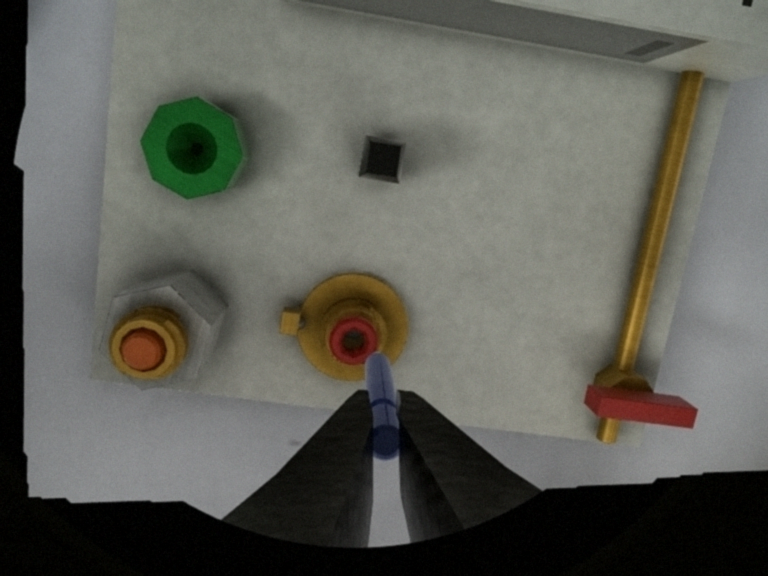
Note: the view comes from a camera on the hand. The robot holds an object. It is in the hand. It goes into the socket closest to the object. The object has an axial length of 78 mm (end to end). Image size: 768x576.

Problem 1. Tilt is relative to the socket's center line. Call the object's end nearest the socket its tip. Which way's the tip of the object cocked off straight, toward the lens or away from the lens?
Away
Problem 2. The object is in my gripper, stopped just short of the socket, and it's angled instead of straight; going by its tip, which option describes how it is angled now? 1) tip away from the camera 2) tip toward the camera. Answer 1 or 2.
1
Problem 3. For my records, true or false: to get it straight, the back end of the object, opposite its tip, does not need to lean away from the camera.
False
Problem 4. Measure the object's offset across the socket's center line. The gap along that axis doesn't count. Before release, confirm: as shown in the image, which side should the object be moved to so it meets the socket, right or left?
Left
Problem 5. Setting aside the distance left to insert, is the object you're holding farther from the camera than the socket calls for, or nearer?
Nearer
